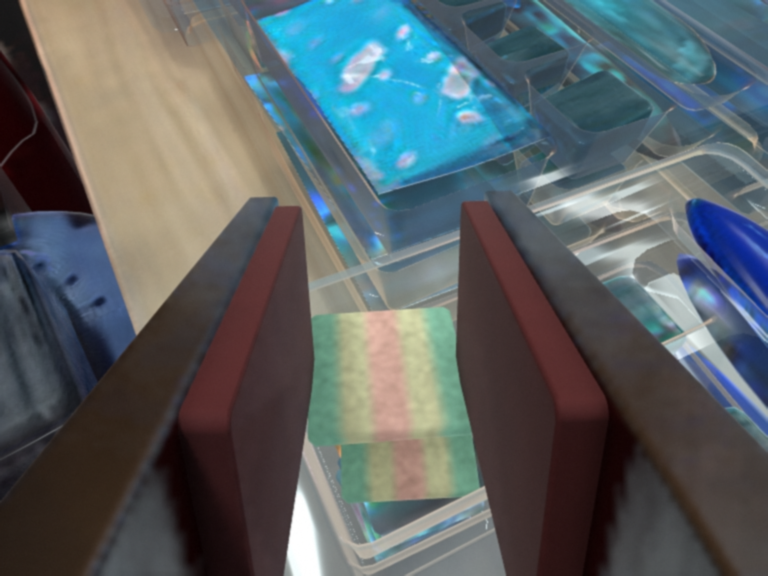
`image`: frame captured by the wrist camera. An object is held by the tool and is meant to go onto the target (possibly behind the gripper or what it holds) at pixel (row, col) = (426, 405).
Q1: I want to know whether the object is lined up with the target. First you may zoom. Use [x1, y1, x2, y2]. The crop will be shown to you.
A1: [190, 210, 550, 570]
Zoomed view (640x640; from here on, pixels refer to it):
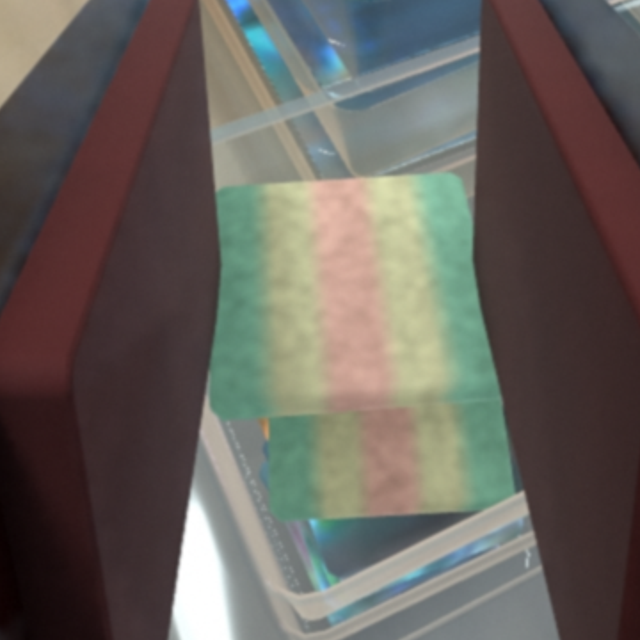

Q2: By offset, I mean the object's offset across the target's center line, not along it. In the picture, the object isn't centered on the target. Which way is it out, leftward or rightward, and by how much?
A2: Leftward, 3.1 mm

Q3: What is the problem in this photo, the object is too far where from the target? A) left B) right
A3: A

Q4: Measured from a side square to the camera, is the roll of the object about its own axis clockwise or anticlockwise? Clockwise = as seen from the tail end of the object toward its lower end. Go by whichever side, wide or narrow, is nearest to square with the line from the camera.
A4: anticlockwise

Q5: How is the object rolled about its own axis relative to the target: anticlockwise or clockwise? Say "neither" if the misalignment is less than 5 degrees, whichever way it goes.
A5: neither

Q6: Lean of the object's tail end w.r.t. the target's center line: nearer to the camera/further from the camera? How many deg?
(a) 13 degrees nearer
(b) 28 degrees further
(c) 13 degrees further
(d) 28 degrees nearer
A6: c

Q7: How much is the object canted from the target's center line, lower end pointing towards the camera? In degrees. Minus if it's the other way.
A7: 13

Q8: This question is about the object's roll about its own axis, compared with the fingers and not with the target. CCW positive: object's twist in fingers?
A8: +3°
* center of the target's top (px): (383, 385)
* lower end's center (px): (348, 297)
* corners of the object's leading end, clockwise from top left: (214, 208), (458, 192), (509, 404), (211, 426)
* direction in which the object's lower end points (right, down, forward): [0.01, 0.76, 0.65]
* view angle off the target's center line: 23 degrees
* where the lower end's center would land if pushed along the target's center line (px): (349, 382)
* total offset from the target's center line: 3.1 mm
